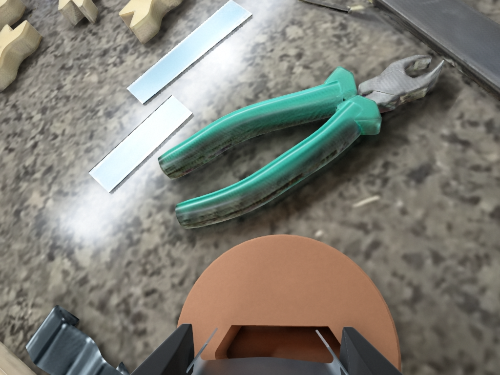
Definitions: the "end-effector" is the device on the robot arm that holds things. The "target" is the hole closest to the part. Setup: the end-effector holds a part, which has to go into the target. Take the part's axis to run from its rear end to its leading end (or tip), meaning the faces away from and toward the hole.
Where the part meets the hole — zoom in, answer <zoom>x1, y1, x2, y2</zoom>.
<zoom>140, 125, 390, 375</zoom>
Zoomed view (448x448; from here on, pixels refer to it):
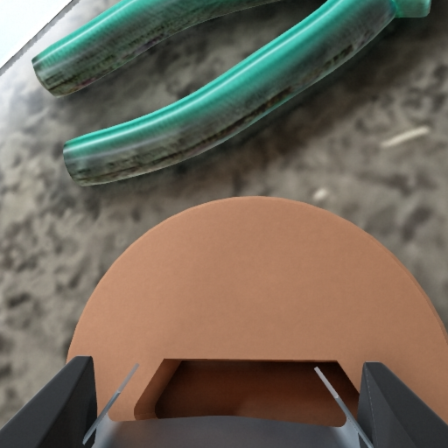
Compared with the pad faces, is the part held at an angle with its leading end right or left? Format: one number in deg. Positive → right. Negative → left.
0
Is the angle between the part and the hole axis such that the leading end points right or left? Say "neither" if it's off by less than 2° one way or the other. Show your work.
Leading end at [226, 396]
20 mm back along its center line: [226, 426]
If it were straight, that would be at [201, 398]
The difference has a component of 24.1 px right
At about 6.08 px/mm, that's 24.1 / 6.08 = 4.0 mm
Its rear end leans asin(4.0 / 20) = 12° that way, so its leading end points left
Answer: left
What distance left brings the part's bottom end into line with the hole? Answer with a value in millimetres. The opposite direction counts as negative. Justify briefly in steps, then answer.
Leading end at [226, 396], hole at [248, 393]
Gap along the axis ≈ 8.0 mm
Pushed straight in, it lands at [234, 395]
Its miss has a component of 13.9 px left
Scale that way ≈ 4.89 px/mm
Offset = 13.9 / 4.89 = 2.8 mm
Answer: -2.8
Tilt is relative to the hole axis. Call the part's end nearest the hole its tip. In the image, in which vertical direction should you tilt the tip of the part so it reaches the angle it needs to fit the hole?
Down
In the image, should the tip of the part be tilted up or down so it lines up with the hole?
down
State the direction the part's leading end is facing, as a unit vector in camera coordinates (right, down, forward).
[0.04, 0.20, 0.98]
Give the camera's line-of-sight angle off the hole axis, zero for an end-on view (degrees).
10
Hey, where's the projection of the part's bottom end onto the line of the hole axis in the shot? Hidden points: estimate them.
[240, 394]
